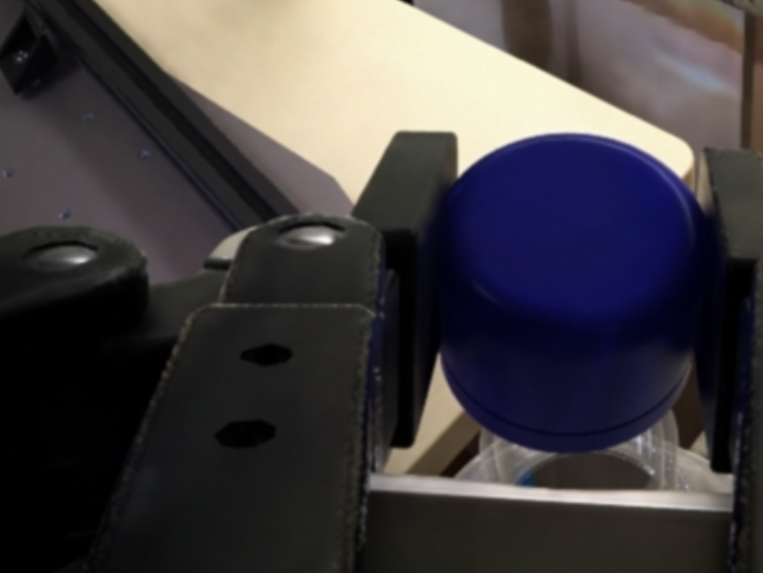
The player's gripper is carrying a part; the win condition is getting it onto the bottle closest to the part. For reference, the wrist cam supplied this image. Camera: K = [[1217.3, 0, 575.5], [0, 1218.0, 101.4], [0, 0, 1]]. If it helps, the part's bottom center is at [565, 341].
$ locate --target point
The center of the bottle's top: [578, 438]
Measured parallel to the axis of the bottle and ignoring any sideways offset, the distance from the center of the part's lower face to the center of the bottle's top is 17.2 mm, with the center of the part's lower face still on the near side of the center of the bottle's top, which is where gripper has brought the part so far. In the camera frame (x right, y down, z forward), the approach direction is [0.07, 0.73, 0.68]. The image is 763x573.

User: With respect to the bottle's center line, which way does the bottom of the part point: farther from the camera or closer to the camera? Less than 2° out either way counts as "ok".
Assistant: ok

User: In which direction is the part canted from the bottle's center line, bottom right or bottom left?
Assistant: left

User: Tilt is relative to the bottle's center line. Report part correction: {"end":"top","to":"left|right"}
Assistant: {"end":"top","to":"left"}

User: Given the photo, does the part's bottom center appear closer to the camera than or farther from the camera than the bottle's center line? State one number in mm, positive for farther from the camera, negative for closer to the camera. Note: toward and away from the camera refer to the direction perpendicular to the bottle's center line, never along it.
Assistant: 2.6

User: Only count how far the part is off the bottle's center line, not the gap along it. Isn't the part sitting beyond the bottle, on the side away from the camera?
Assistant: Yes

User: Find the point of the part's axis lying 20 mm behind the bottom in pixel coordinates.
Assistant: [572, 232]

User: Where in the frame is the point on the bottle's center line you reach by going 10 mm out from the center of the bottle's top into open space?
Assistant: [572, 394]

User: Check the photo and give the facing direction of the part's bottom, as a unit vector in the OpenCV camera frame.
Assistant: [-0.04, 0.72, 0.69]

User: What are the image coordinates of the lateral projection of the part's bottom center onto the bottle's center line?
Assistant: [568, 359]

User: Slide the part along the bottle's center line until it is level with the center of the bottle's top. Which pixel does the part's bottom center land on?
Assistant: [575, 421]
